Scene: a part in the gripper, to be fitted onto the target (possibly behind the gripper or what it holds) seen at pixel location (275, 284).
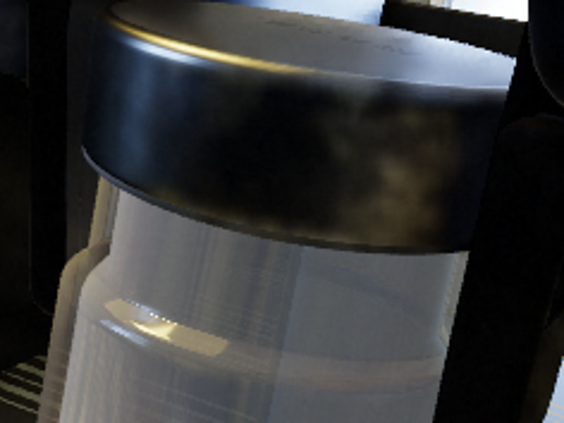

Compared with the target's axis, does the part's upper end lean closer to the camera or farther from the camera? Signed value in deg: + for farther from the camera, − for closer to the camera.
-8
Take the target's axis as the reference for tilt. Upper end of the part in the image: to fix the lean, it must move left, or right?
right
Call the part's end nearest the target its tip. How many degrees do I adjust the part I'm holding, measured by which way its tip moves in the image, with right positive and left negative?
-2°
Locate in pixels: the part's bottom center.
(302, 170)
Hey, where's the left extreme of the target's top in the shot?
(78, 243)
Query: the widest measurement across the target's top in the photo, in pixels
413
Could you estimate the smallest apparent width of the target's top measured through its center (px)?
112
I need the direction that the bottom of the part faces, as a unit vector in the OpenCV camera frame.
[-0.15, 0.95, 0.28]
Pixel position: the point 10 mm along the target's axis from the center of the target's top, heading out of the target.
(294, 191)
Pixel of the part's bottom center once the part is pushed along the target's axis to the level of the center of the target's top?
(279, 285)
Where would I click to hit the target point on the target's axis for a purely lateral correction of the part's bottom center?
(298, 169)
